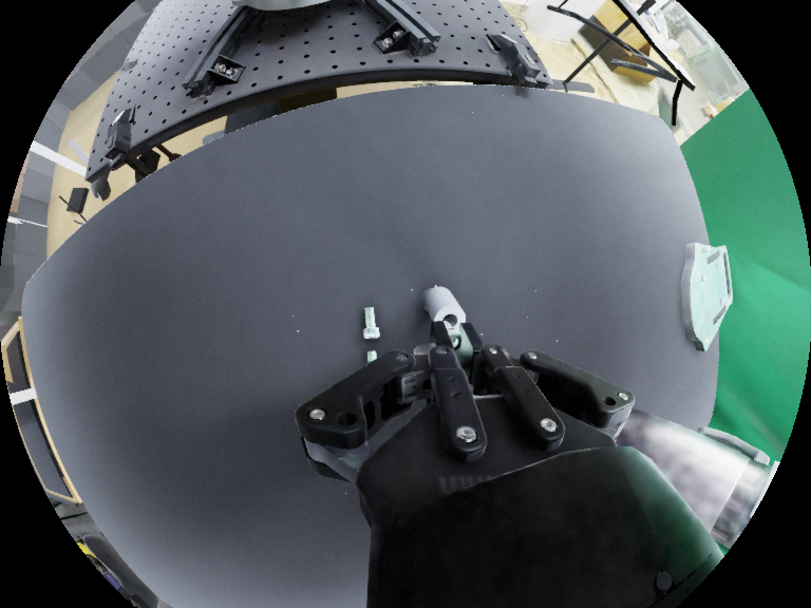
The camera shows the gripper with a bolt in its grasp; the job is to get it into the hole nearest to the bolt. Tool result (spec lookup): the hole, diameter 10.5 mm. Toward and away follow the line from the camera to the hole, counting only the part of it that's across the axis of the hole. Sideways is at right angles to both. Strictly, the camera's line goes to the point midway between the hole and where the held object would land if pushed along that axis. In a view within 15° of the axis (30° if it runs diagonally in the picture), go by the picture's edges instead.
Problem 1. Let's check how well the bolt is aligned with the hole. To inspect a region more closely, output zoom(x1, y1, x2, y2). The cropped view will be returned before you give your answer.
zoom(390, 260, 500, 370)
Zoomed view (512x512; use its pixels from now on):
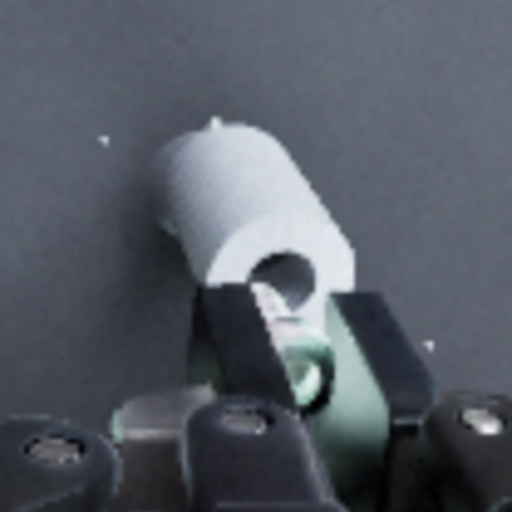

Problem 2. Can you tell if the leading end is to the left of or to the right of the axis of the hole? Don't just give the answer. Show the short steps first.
Leading end at (255,307), hole at (281,283)
Gap along the axis ≈ 3.3 mm
Pushed straight in, it lands at (250,297)
Its miss has a component of 34.3 px left
Scale that way ≈ 7.0 px/mm
Offset = 34.3 / 7.0 = 4.9 mm
So: left

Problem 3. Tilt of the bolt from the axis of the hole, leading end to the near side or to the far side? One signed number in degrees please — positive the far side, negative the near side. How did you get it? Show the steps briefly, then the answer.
Leading end at (255,307)
20 mm back along its center line: (288,369)
If it were straight, that would be at (290,380)
The difference has a component of 10.3 px to the near side
At about 6.41 px/mm, that's 10.3 / 6.41 = 1.6 mm
Its back end leans asin(1.6 / 20) = 5° that way, so its leading end points to the far side
So: 5

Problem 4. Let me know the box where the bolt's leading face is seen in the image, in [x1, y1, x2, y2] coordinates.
[228, 283, 281, 332]

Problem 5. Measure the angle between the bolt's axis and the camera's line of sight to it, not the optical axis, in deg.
27°

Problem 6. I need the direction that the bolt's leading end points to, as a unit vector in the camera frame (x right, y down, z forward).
[-0.08, -0.32, 0.94]

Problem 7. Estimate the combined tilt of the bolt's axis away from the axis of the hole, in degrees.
5°
